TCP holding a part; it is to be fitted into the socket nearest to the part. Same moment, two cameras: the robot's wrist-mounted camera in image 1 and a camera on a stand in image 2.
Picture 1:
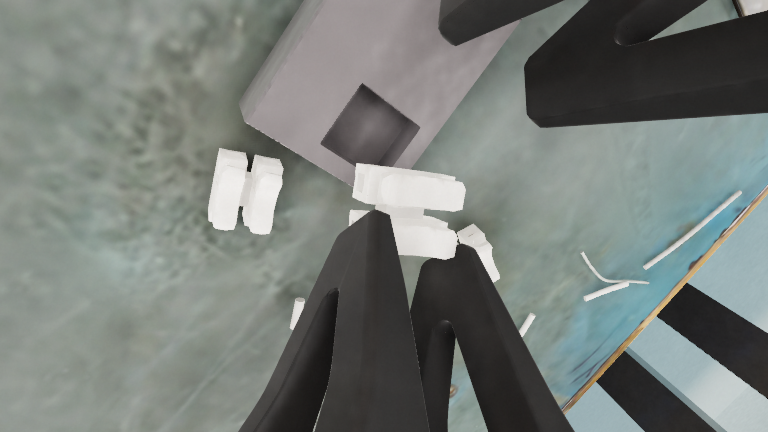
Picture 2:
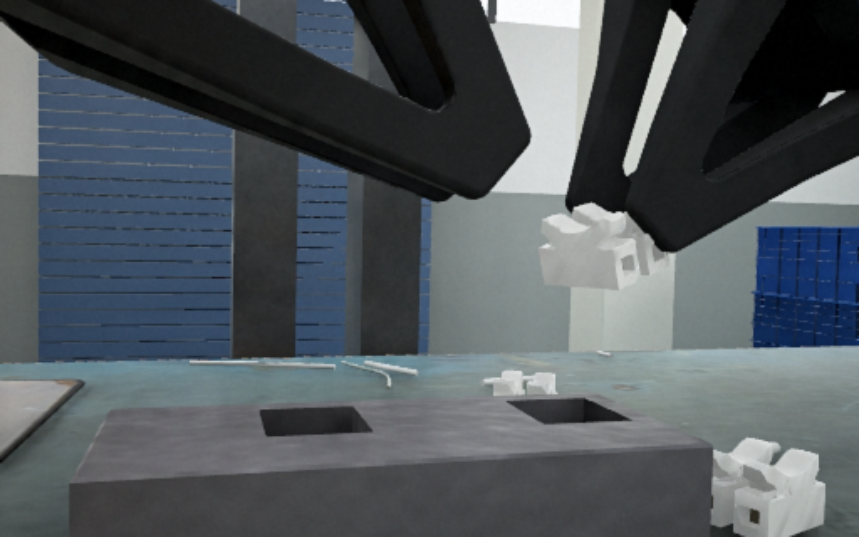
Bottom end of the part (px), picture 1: (391, 207)
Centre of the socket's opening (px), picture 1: (372, 135)
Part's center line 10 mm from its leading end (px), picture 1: (413, 215)
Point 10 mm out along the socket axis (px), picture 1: (385, 147)
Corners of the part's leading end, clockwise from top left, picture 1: (355, 162), (436, 172), (424, 247), (345, 243)
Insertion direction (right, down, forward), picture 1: [-0.34, -0.44, 0.83]
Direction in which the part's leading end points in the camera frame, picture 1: [-0.41, -0.18, 0.89]
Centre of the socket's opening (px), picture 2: (565, 410)
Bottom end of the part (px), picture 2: (606, 276)
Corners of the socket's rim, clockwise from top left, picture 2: (504, 400), (584, 397), (633, 420), (543, 424)
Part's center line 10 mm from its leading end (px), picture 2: (599, 228)
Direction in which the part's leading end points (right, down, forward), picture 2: [0.20, 0.96, 0.20]
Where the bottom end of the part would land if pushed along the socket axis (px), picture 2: (602, 407)
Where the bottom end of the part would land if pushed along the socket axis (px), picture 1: (356, 164)
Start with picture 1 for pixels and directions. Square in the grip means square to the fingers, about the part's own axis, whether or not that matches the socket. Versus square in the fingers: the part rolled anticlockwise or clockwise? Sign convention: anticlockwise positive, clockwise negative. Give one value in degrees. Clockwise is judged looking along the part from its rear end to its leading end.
+15
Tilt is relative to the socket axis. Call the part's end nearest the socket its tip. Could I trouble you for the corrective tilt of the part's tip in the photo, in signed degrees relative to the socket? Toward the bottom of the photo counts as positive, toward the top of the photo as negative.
-15°
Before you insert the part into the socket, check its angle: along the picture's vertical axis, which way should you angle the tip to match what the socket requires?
Up
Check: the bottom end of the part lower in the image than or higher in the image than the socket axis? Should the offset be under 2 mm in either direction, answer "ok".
Lower
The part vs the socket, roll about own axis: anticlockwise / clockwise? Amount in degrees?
Anticlockwise, 24°
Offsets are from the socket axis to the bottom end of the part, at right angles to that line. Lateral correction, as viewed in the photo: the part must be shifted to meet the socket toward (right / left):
Right
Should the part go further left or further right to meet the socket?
right
